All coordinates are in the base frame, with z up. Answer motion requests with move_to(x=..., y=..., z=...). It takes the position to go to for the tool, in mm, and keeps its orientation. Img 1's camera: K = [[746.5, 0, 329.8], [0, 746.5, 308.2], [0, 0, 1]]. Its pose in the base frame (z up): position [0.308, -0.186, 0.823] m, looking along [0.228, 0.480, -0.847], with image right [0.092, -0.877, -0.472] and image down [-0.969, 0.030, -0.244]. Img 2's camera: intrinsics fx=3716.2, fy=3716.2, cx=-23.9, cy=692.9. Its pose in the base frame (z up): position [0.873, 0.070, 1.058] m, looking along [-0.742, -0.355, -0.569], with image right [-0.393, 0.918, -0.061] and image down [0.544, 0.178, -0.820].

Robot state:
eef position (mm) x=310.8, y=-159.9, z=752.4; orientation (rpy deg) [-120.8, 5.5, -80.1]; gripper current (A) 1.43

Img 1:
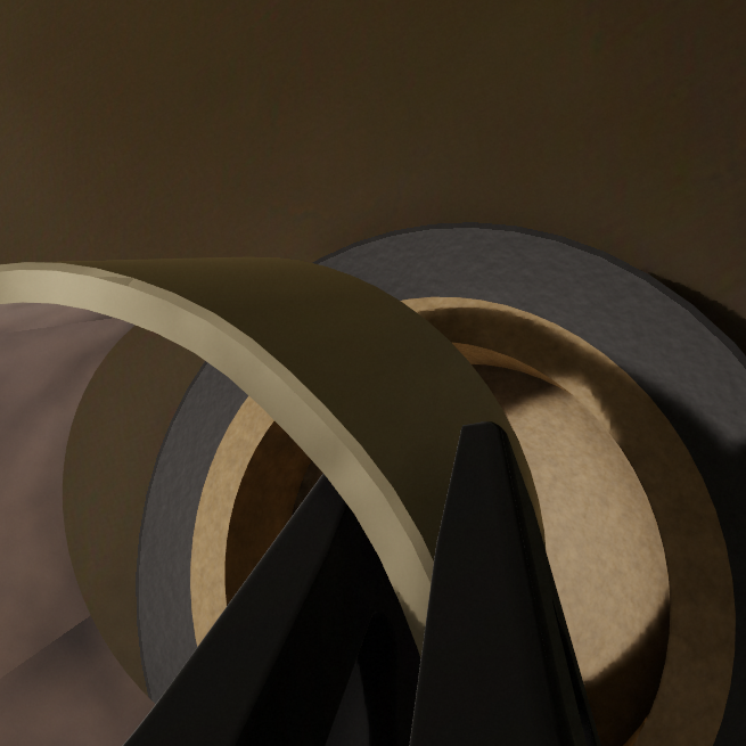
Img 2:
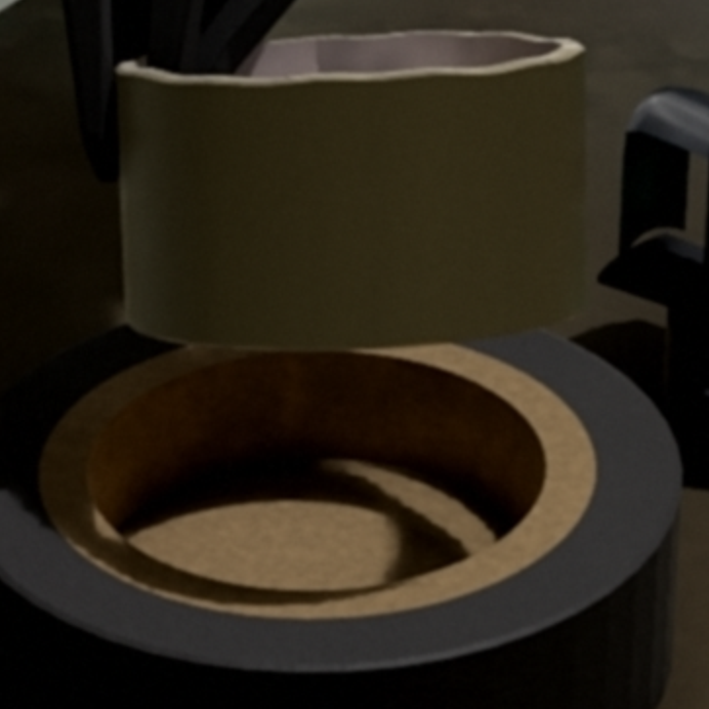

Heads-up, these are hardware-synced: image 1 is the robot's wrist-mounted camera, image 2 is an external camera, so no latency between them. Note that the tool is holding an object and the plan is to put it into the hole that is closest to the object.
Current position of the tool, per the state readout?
x=310.8, y=-159.9, z=752.4

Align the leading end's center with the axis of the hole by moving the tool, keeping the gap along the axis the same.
move_to(x=304.7, y=-170.1, z=752.4)

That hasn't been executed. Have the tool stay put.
move_to(x=310.8, y=-159.9, z=752.4)
